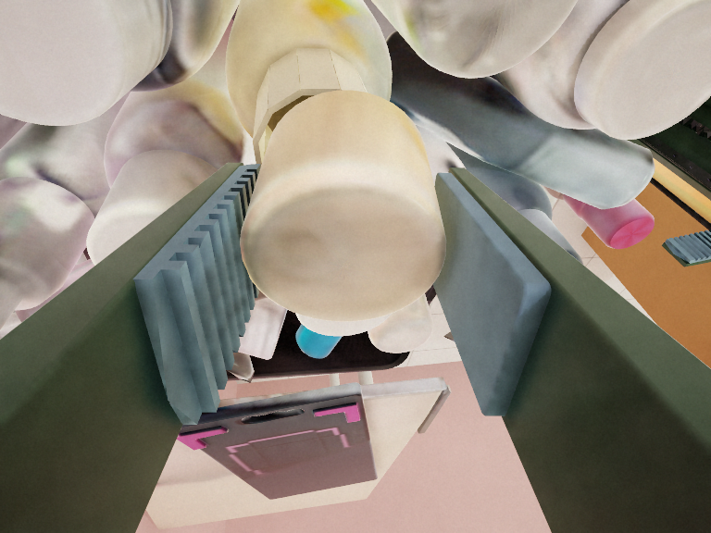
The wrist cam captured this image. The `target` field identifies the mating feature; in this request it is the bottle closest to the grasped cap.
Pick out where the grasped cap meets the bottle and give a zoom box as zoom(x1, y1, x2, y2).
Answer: zoom(150, 0, 450, 300)
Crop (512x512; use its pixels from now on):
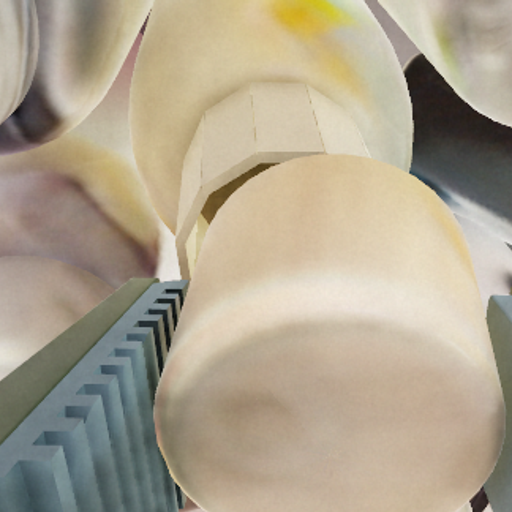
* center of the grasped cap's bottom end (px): (336, 294)
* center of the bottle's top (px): (293, 268)
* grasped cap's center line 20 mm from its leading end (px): (336, 382)
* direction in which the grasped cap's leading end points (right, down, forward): [-0.01, -0.72, 0.69]
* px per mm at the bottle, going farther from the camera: 6.1
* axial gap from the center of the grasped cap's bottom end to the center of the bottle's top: 5 mm
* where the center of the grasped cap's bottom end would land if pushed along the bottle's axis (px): (331, 275)
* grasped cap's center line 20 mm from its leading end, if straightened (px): (356, 382)
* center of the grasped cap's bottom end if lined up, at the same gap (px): (296, 287)

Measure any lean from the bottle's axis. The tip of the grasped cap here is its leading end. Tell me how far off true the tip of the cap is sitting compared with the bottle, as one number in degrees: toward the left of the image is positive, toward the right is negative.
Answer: -7°

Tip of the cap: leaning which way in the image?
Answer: Right

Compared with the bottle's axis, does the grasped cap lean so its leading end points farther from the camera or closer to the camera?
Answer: farther

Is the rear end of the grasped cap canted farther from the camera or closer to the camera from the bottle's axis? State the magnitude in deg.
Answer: 2° closer

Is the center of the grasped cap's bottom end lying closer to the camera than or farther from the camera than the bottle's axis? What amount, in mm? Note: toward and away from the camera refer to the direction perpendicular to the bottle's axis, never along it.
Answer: 2 mm farther
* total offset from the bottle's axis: 6 mm
